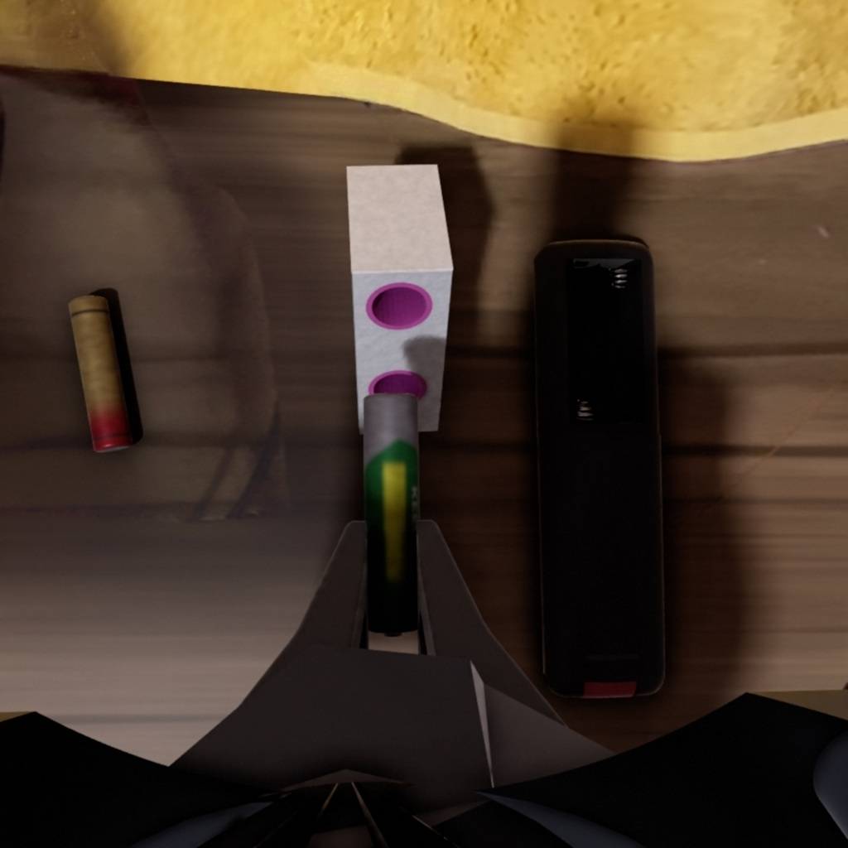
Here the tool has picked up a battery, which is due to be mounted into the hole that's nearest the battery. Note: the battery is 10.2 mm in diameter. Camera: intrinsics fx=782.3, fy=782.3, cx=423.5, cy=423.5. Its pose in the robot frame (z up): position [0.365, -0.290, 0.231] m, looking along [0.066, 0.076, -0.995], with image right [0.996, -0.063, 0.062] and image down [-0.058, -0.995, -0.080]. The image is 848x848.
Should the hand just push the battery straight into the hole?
Not yet. Tilt the battery's rear end 4° right and 31° toward the camera, pivoting on its leading end. Move the battery 3 mm right and 5 mm away from the camera. Then slide it straight in.

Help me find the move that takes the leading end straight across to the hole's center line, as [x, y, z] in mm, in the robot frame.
[3.5, -2.7, -4.4]

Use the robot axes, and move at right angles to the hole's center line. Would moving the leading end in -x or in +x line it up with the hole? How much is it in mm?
+x, 4 mm

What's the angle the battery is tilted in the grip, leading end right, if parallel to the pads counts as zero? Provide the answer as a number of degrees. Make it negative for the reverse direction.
0

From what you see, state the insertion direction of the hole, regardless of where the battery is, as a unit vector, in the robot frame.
[0.00, 0.85, -0.52]
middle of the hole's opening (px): x=399, y=307
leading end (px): x=390, y=395
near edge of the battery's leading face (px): x=388, y=391
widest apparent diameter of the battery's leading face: 54 px
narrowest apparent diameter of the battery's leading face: 7 px
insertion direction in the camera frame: [-0.09, -0.81, 0.58]
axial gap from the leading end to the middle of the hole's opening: 28 mm
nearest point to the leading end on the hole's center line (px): x=408, y=411
